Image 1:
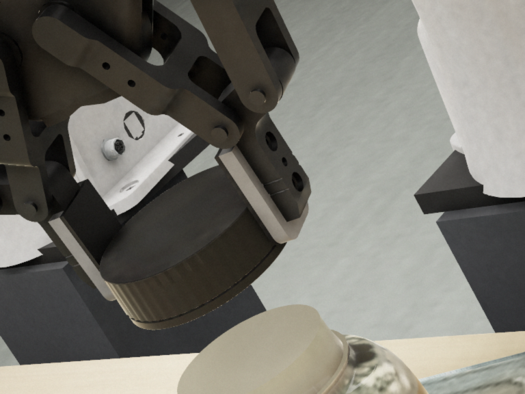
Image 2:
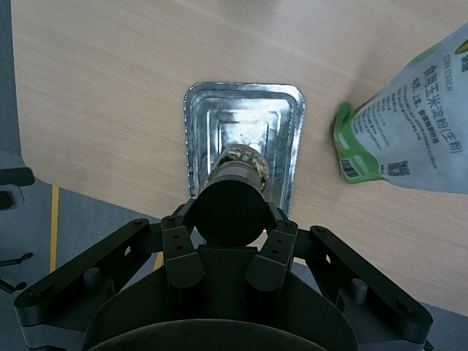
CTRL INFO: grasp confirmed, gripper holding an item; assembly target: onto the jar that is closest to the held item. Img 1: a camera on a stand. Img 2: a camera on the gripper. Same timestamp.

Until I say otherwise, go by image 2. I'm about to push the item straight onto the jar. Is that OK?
No. Tilt the item's tail end 5° farther from the camera, pivoting on its leading end. Move the item 3.3 mm right and 3.3 mm closer to the camera. Then slide it straight on.
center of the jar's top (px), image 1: [248, 353]
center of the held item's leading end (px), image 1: [210, 265]
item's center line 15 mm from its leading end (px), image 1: [186, 230]
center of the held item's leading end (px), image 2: [231, 206]
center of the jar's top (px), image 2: [235, 190]
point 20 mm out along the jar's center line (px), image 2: [234, 197]
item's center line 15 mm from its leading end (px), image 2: [230, 214]
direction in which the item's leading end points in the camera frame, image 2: [0.01, -0.22, 0.97]
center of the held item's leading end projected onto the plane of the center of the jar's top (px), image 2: [232, 192]
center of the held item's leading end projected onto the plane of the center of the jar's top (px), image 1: [259, 345]

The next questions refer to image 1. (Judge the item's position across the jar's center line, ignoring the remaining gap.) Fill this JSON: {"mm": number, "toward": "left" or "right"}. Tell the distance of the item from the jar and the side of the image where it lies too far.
{"mm": 4.6, "toward": "right"}

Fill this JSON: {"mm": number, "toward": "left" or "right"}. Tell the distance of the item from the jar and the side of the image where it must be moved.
{"mm": 4.6, "toward": "left"}
